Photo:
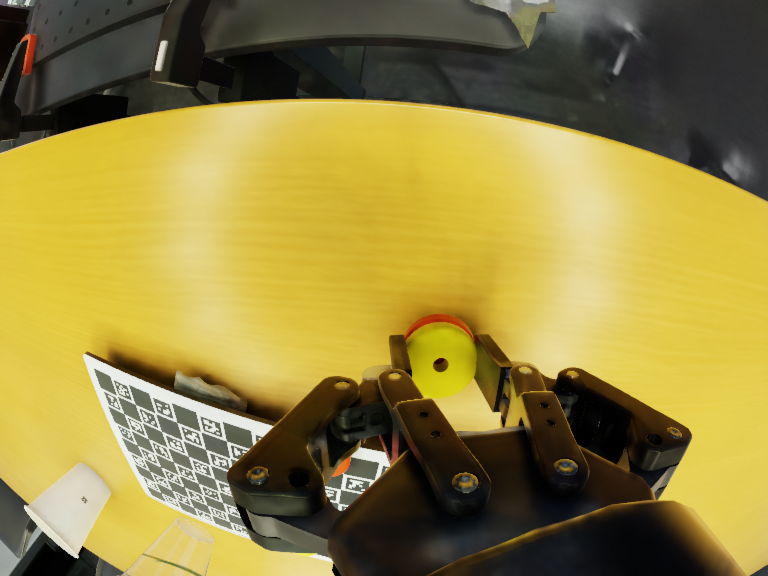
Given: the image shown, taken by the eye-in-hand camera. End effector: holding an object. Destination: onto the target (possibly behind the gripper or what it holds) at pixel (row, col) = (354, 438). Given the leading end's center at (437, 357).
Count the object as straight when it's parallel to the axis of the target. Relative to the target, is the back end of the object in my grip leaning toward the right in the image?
Yes
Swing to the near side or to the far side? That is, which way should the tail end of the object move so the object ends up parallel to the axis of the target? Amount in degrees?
far side, 7°
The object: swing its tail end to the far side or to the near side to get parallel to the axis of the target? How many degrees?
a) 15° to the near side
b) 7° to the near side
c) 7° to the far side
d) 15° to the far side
c
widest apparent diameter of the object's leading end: 76 px
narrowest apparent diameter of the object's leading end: 68 px
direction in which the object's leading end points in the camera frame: [-0.02, -0.22, 0.98]
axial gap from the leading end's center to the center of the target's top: 3.3 mm
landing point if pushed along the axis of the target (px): (437, 354)
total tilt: 10°
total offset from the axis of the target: 0.6 mm
